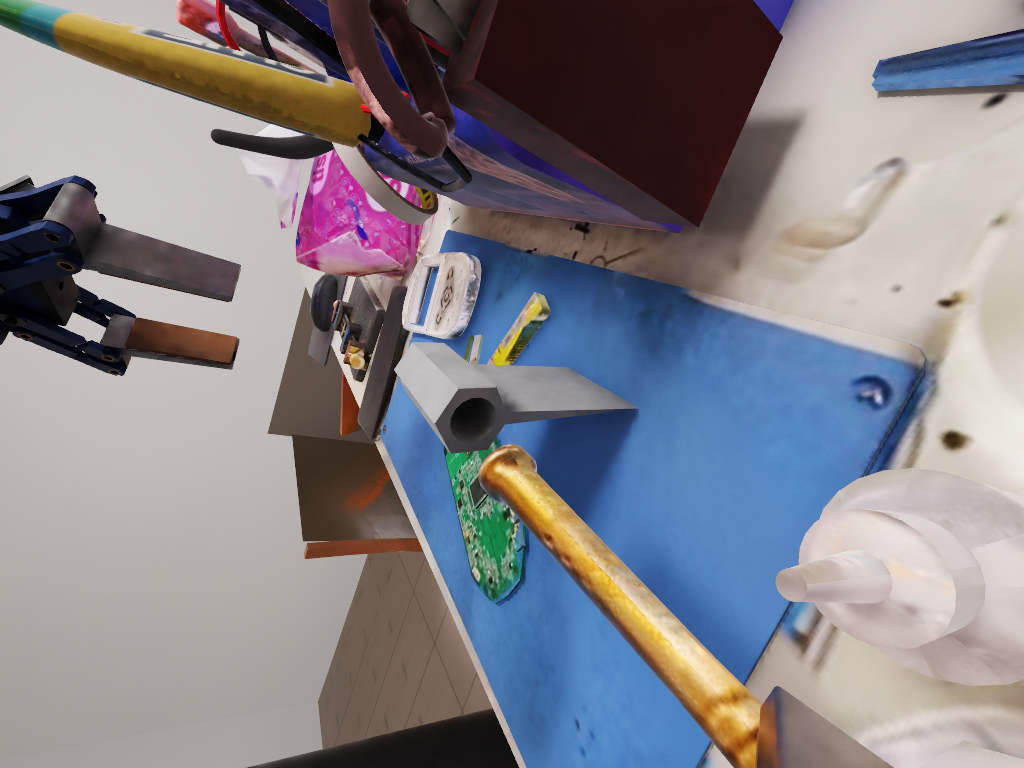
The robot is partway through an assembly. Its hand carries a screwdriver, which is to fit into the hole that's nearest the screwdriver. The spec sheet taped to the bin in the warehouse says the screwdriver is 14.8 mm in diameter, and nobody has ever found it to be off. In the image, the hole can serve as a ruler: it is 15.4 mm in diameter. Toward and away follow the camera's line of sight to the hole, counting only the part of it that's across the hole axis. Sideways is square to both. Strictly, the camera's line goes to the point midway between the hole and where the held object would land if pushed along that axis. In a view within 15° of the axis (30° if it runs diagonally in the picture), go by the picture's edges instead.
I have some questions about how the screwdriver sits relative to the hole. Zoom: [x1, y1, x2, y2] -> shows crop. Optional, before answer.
[390, 350, 670, 630]
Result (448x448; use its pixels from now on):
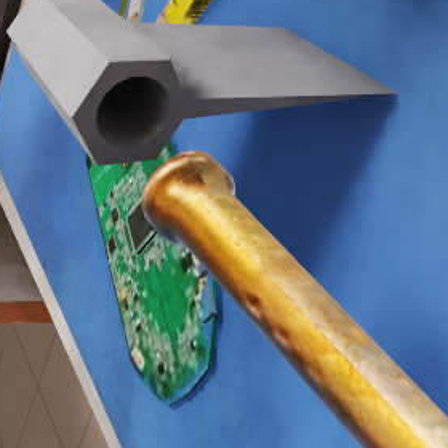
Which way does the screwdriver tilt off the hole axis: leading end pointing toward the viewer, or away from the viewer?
toward
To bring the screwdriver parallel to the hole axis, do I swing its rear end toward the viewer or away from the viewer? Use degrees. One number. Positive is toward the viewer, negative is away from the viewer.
+7
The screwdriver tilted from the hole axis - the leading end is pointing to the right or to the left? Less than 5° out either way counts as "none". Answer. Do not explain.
none
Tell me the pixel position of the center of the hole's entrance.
(133, 113)
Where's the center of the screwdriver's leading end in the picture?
(177, 184)
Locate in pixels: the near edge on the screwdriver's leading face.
(155, 161)
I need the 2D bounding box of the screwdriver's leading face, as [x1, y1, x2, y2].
[138, 145, 213, 222]
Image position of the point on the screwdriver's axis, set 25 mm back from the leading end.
(265, 281)
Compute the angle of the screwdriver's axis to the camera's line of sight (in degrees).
48°
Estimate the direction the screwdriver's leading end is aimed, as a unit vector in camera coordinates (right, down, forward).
[-0.52, -0.42, 0.74]
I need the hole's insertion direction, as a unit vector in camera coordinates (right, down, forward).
[-0.45, -0.35, 0.82]
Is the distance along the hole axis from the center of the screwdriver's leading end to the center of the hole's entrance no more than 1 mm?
no
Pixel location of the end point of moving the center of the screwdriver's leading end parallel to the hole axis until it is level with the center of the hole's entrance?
(123, 123)
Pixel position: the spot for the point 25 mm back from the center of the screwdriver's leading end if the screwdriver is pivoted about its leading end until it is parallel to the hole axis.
(254, 274)
